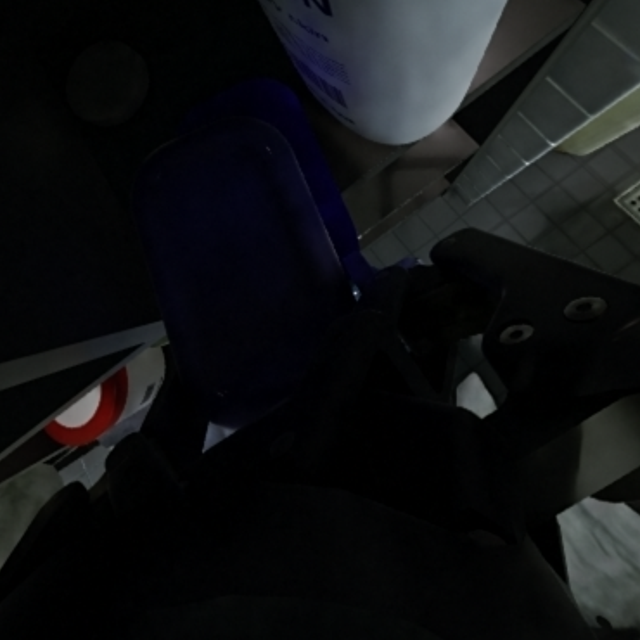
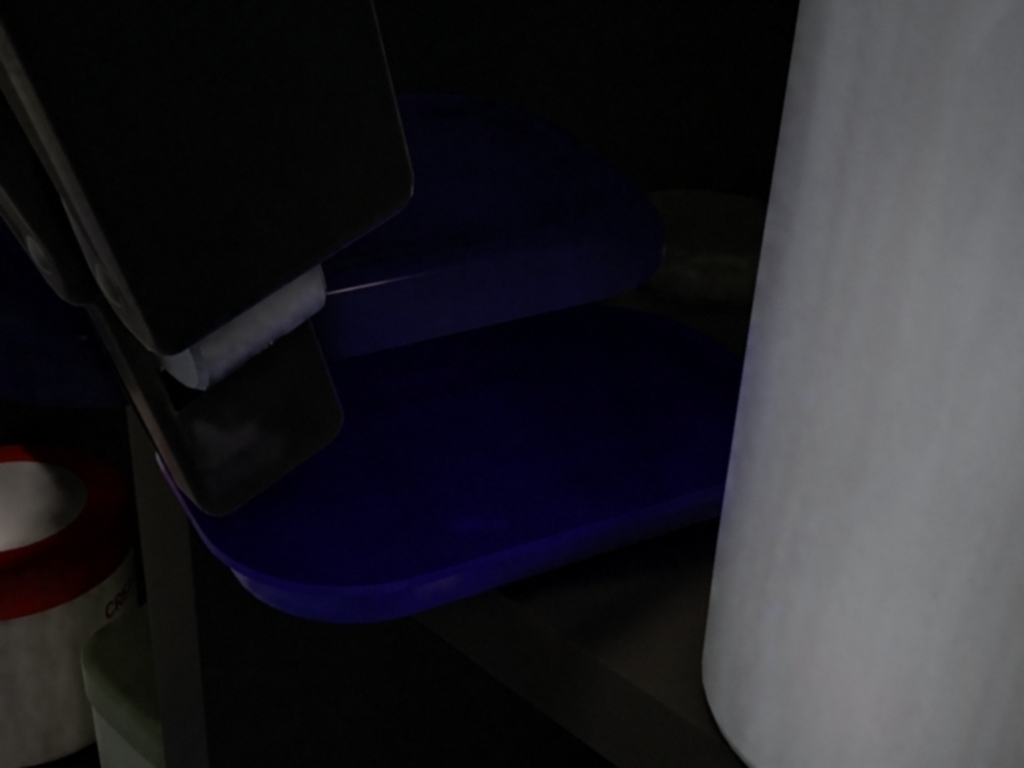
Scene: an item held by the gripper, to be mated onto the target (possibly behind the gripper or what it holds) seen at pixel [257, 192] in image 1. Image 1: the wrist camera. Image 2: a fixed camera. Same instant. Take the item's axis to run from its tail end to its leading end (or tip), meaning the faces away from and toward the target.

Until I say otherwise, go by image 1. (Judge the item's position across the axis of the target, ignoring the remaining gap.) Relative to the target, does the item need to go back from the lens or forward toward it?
Back from the lens, 11.3 mm.
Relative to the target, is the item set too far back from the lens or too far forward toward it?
Too far forward toward the lens, 11.3 mm.
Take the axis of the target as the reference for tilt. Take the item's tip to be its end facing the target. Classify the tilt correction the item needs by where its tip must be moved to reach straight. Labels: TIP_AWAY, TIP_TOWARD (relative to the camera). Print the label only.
TIP_TOWARD
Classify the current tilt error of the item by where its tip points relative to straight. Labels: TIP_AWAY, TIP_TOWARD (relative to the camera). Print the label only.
TIP_AWAY
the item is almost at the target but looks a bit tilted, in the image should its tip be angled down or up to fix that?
its tip should be angled up.
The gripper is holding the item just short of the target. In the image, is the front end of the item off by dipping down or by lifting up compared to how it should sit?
down
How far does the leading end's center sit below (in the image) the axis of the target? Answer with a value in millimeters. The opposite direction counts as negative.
29.9
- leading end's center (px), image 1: (239, 262)
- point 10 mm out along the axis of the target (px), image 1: (251, 189)
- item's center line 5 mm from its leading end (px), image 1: (235, 262)
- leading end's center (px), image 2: (304, 233)
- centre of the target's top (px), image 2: (494, 416)
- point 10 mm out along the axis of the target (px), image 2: (496, 365)
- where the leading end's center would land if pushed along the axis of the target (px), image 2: (310, 434)
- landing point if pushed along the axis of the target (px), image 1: (265, 261)
